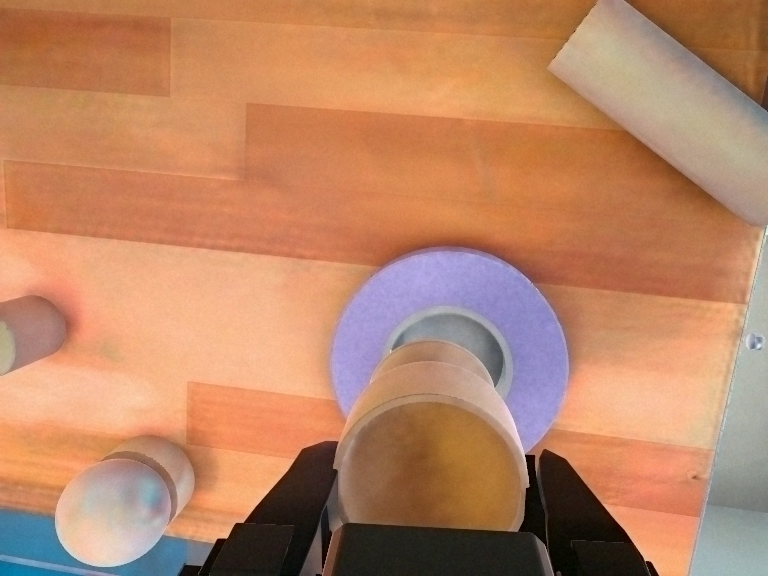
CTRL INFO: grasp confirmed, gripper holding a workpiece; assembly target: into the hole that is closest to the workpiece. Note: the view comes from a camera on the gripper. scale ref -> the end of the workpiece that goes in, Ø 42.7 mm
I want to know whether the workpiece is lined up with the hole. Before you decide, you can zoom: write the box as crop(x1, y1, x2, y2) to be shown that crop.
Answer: crop(290, 290, 570, 570)
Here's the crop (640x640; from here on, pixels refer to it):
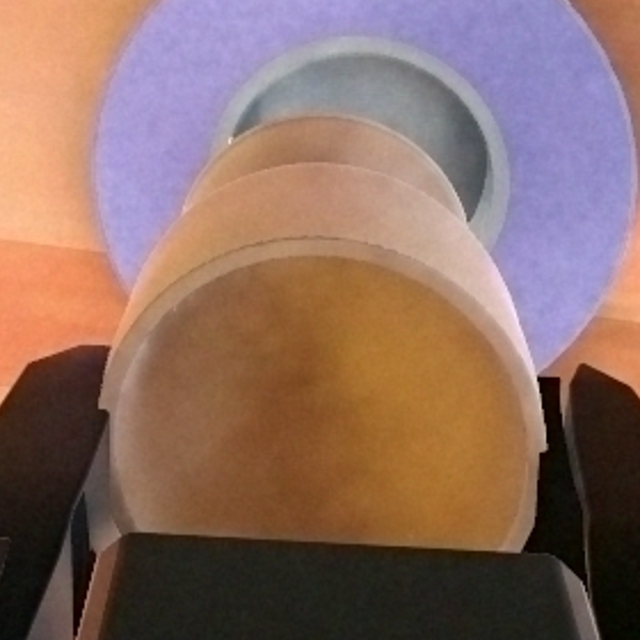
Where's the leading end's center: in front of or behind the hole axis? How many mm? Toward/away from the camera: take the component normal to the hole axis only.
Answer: 2.2 mm behind
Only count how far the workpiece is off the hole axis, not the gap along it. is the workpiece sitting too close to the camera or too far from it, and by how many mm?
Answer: too far from the camera, 2.2 mm
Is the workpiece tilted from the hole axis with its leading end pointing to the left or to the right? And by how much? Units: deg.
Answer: 1° left
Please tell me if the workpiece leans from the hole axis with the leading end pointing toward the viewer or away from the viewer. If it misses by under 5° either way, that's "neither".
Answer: neither
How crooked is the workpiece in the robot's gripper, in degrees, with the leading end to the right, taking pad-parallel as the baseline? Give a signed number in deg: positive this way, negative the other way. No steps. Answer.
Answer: 1
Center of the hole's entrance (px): [356, 182]
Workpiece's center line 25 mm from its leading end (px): [320, 325]
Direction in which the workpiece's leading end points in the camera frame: [0.10, -0.16, 0.98]
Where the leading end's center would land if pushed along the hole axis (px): [327, 192]
